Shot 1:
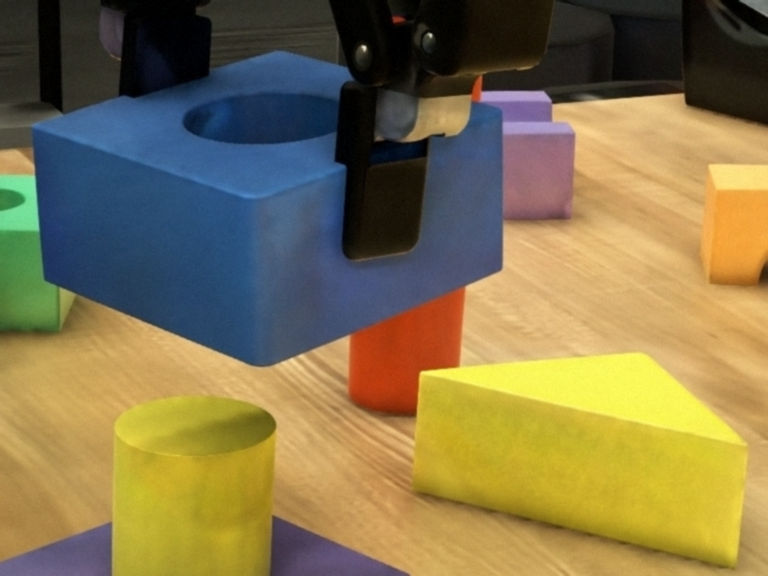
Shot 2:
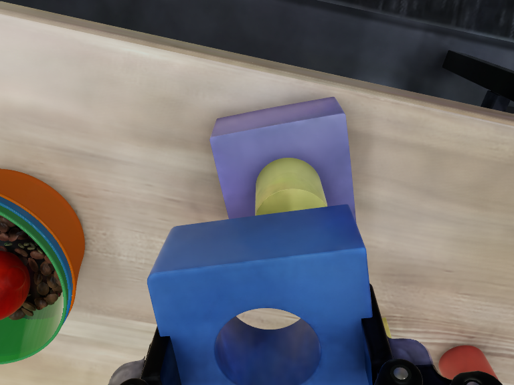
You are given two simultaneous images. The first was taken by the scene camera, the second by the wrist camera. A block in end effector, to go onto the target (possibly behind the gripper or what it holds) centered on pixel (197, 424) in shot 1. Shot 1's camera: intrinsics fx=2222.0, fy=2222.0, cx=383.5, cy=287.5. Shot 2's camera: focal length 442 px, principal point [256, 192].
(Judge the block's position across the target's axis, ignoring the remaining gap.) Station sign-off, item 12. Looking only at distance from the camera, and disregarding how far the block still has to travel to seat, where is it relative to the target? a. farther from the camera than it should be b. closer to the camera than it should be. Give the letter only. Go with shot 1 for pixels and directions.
b
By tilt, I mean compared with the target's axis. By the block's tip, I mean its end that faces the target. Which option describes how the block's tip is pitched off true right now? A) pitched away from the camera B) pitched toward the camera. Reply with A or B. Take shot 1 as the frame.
A
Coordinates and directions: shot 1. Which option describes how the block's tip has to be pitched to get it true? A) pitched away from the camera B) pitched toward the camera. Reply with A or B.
B
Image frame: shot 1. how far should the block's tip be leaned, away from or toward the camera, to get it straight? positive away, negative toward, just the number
-4°
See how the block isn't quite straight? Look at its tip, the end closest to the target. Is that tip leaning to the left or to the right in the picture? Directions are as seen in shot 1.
Right
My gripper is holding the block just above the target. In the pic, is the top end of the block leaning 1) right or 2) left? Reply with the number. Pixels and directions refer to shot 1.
2
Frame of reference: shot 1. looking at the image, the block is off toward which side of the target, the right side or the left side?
the right side
